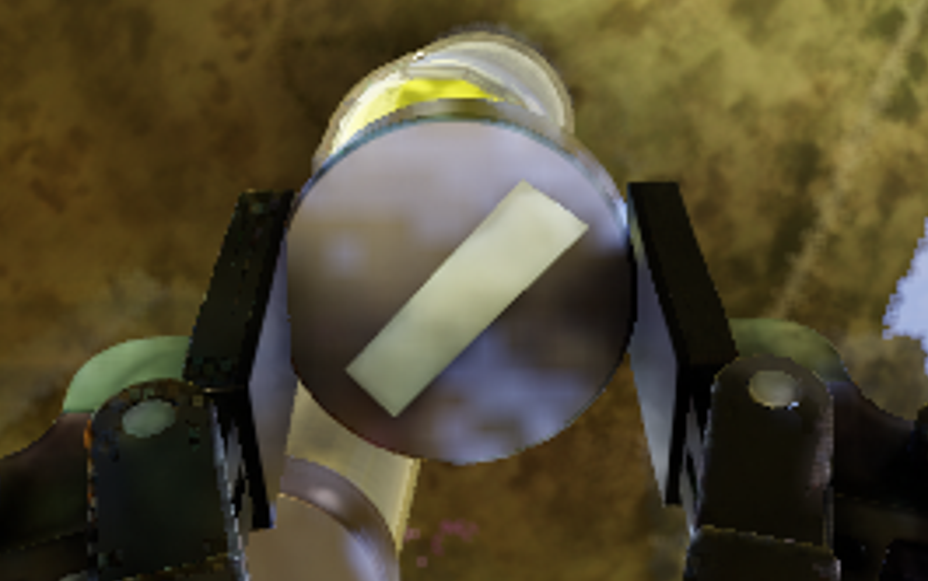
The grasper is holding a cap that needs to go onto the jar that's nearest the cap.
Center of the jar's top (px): (433, 191)
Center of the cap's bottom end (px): (463, 266)
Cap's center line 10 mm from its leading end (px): (460, 288)
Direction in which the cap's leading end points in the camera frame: [-0.03, -0.20, 0.98]

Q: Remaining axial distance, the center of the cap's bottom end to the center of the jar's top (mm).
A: Can't tell exactly when looking along the axis: roughly 23 to 42 mm. A side view would settle it.
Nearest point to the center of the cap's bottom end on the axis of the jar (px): (411, 235)
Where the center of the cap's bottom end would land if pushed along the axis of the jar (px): (476, 217)
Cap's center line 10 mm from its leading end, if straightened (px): (458, 286)

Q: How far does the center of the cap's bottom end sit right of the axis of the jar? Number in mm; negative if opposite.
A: 6.8

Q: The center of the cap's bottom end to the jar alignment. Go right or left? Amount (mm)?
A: Left, 6.8 mm

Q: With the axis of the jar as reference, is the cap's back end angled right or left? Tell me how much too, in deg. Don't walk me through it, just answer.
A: Right, 1.7°

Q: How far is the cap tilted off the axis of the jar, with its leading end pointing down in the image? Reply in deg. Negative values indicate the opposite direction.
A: -1.0

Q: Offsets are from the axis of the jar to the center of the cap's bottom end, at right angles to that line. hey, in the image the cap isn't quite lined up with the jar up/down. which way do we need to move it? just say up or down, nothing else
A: up

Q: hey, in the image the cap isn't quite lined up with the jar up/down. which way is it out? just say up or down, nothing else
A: down
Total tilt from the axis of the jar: 2.0°
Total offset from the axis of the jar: 8.1 mm
